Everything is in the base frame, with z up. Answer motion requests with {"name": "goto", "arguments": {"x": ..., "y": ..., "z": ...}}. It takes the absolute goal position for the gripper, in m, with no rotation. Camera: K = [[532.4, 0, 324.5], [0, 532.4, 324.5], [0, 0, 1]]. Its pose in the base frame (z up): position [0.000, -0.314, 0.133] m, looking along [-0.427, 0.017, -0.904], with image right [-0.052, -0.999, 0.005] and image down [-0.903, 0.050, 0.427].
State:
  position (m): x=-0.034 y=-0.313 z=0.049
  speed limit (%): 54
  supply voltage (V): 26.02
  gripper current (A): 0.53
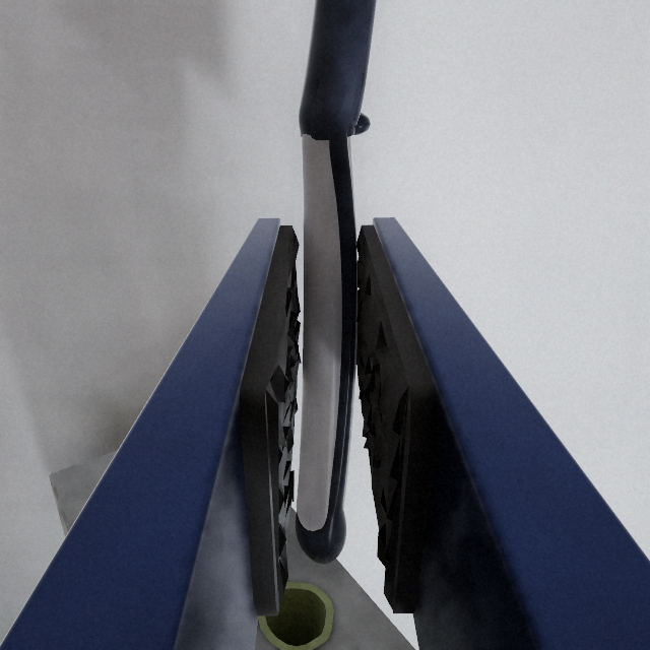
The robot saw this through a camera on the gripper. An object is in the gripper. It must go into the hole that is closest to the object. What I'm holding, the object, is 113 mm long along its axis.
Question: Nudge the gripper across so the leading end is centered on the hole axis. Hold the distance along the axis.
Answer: {"name": "goto", "arguments": {"x": -0.034, "y": -0.308, "z": 0.057}}
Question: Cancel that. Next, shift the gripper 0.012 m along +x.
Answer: {"name": "goto", "arguments": {"x": -0.022, "y": -0.313, "z": 0.049}}
